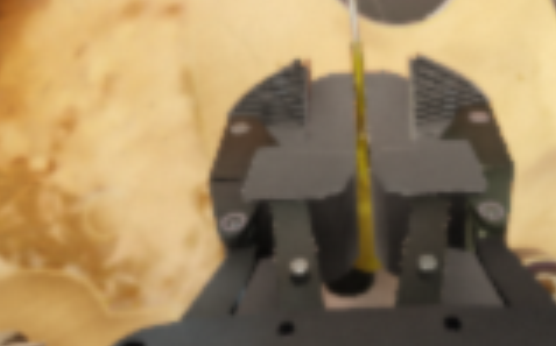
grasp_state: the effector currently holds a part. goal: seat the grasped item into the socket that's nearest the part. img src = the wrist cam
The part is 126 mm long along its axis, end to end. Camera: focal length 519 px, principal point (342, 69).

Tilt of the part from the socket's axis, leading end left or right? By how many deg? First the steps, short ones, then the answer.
Leading end at (369, 257)
50 mm back along its center line: (364, 164)
If it were straight, that would be at (361, 155)
The difference has a component of 1.2 px right
At about 2.42 px/mm, that's 1.2 / 2.42 = 0.5 mm
Its rear end leans asin(0.5 / 50) = 1° that way, so its leading end points left
=> Left, 1 deg

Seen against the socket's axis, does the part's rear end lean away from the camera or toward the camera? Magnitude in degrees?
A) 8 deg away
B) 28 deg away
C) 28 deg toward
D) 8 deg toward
D

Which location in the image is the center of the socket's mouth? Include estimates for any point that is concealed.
(349, 279)

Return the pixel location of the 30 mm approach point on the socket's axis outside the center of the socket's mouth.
(343, 217)

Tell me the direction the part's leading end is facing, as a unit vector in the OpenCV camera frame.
[0.07, 0.91, 0.41]

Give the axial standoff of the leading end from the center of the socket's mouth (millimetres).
2.2 mm

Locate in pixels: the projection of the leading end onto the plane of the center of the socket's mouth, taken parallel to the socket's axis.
(369, 262)
